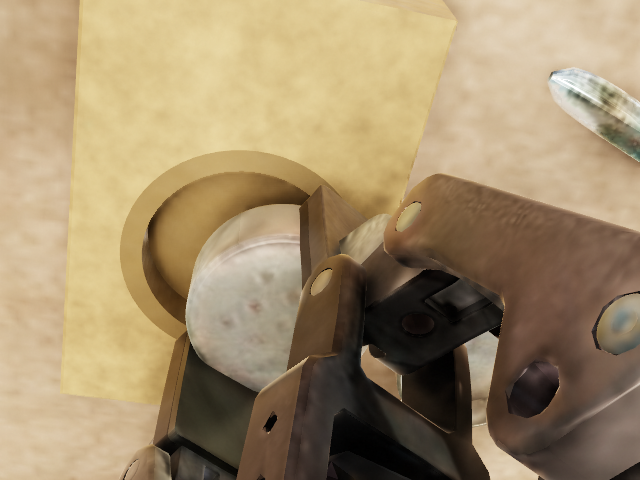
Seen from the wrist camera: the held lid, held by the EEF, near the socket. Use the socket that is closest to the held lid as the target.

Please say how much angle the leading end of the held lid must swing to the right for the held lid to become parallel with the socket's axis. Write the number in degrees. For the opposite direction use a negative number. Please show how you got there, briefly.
Leading end at (281, 282)
10 mm back along its center line: (281, 307)
If it were straight, that would be at (281, 309)
The difference has a component of 0.0 px to the left
At about 4.62 px/mm, that's 0.0 / 4.62 = 0.0 mm
Its tail end leans asin(0.0 / 10) = 0° that way
Final answer: 0
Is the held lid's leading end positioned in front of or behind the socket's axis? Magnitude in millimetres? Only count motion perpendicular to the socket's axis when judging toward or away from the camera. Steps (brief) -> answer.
Leading end at (281, 282), socket at (241, 261)
Gap along the axis ≈ 4.6 mm
Pushed straight in, it lands at (281, 271)
Its miss has a component of 8.7 px away from the viewer
Scale that way ≈ 3.59 px/mm
Offset = 8.7 / 3.59 = 2.4 mm
Final answer: behind, 2.4 mm
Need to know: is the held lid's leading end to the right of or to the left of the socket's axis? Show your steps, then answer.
Leading end at (281, 282), socket at (241, 261)
Gap along the axis ≈ 4.6 mm
Pushed straight in, it lands at (281, 271)
Its miss has a component of 39.8 px to the right
Scale that way ≈ 4.32 px/mm
Offset = 39.8 / 4.32 = 9.2 mm
Final answer: right
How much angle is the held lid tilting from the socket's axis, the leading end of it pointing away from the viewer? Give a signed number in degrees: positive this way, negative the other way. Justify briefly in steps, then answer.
Leading end at (281, 282)
10 mm back along its center line: (281, 307)
If it were straight, that would be at (281, 309)
The difference has a component of 2.2 px toward the viewer
At about 3.71 px/mm, that's 2.2 / 3.71 = 0.6 mm
Its tail end leans asin(0.6 / 10) = 3° that way, so its leading end points away from the viewer
Final answer: 3
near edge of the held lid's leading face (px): (285, 201)
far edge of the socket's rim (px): (240, 340)
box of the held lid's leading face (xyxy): [192, 201, 369, 355]
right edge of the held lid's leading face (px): (370, 285)
